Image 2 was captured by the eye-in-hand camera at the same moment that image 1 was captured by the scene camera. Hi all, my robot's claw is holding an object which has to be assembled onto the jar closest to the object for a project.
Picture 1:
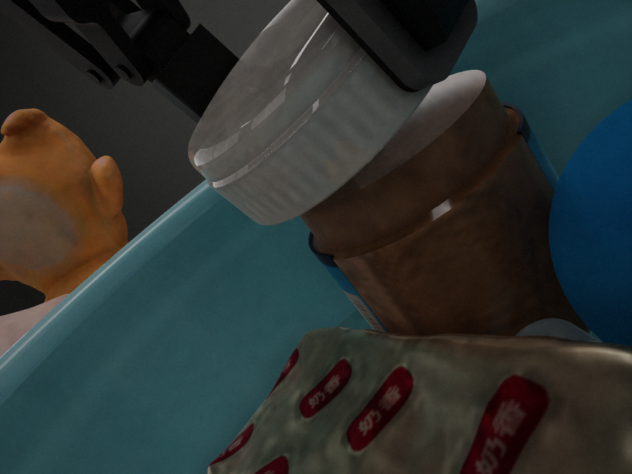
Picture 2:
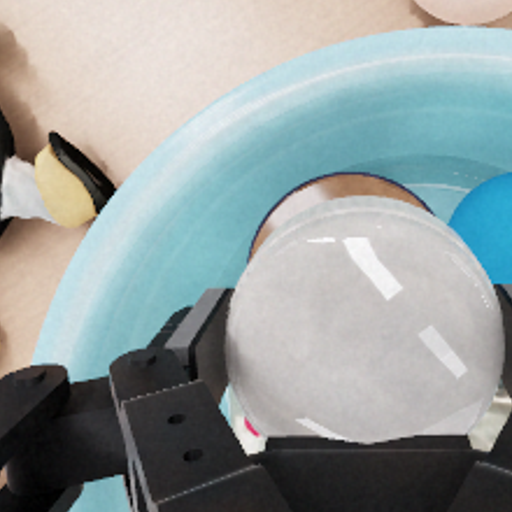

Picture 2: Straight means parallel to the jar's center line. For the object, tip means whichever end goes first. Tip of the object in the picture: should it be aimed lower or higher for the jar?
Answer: lower
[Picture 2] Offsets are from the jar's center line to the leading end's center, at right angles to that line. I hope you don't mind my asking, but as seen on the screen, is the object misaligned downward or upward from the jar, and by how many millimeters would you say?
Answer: Downward, 9.1 mm
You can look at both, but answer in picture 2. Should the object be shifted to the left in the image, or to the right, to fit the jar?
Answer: It should be shifted to the left.
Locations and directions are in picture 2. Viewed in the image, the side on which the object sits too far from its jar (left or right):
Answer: Right
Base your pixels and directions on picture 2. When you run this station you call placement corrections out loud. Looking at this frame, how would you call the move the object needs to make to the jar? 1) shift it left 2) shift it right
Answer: 1
